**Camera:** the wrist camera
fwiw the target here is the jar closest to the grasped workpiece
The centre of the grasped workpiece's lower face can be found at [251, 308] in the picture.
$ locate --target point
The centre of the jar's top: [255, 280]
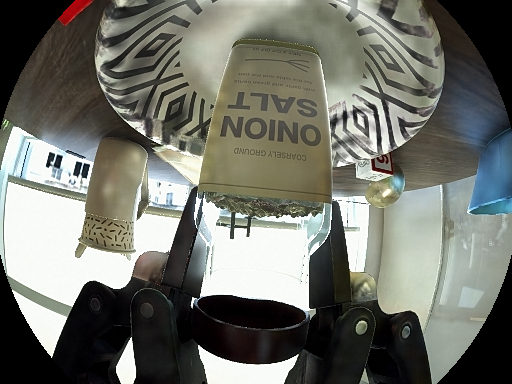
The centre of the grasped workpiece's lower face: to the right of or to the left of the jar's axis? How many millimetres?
0 mm

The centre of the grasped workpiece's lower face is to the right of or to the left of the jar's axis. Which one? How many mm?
0 mm

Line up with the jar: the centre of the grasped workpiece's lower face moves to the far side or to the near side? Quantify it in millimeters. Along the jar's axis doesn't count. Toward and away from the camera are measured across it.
3 mm to the far side

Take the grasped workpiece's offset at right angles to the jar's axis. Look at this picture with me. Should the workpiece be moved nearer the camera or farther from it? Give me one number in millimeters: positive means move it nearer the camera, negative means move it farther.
-3 mm

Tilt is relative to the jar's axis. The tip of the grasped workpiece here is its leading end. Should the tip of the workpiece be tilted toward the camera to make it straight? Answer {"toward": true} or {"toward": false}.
{"toward": true}

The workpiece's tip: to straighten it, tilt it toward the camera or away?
Toward, by 10°.

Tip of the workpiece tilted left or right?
Right

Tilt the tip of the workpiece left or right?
Left
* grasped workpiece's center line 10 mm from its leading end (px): [248, 330]
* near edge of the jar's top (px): [253, 299]
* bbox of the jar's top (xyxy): [204, 267, 306, 299]
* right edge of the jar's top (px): [305, 282]
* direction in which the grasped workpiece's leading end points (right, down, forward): [0.13, -0.93, 0.34]
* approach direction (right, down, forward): [0.09, -0.98, 0.18]
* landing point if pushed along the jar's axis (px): [254, 282]
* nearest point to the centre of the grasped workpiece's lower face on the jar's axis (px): [252, 305]
